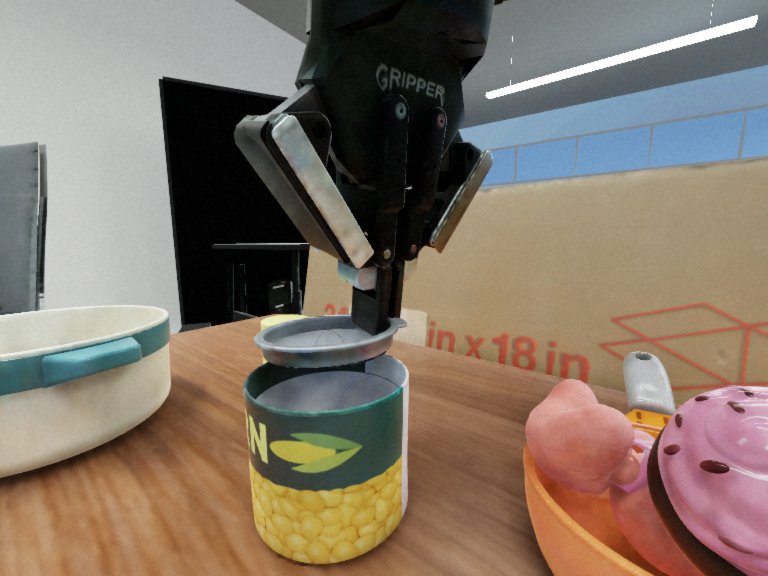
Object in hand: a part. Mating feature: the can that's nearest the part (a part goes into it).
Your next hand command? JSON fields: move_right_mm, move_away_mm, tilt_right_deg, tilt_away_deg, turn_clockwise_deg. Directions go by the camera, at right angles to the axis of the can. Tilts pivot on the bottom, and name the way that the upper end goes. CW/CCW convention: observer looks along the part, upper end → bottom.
{"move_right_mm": -0.4, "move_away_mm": -24.4, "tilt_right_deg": 1, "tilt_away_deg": -1, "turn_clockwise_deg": 0}
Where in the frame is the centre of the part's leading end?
(329, 346)
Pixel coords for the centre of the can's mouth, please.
(329, 373)
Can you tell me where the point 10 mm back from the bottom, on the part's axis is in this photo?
(328, 326)
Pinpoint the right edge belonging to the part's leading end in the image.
(391, 341)
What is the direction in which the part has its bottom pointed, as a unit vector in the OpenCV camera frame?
[0.03, 0.99, 0.13]
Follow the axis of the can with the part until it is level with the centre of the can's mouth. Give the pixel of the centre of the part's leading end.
(329, 353)
